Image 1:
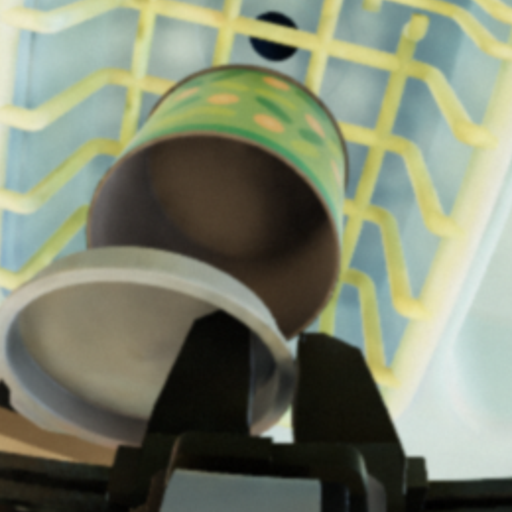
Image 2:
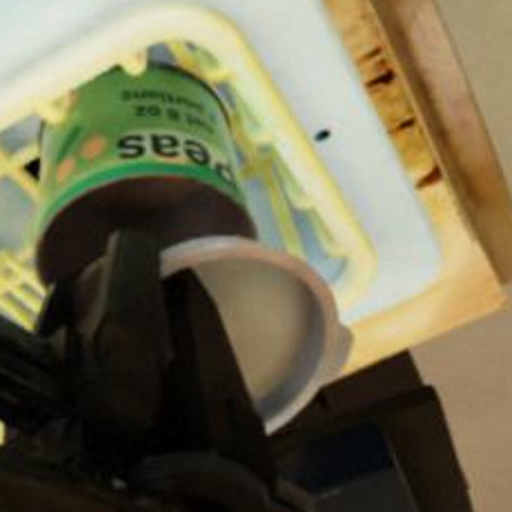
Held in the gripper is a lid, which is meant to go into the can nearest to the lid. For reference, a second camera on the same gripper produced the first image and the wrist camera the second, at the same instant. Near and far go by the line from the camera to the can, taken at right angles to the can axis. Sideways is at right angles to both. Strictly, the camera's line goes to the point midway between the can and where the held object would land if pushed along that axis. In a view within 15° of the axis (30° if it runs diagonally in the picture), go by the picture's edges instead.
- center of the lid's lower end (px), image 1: (146, 341)
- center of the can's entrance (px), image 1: (209, 252)
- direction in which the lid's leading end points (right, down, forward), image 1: [0.08, -0.55, 0.83]
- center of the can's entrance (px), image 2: (148, 257)
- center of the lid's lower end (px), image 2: (205, 332)
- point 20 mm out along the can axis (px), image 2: (154, 314)
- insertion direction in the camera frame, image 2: [-0.14, -0.60, 0.79]
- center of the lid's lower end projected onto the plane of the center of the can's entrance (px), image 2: (192, 256)
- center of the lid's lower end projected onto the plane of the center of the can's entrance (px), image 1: (174, 279)
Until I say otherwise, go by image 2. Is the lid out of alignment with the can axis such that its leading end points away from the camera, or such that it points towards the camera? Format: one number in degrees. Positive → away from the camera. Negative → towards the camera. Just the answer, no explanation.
12
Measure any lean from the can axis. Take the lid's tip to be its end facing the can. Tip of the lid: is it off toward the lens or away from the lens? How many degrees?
Away from the lens, 12°
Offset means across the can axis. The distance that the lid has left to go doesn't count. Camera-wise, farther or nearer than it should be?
Farther
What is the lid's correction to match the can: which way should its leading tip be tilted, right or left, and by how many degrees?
Right, 8 degrees
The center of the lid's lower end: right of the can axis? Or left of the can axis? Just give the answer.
right
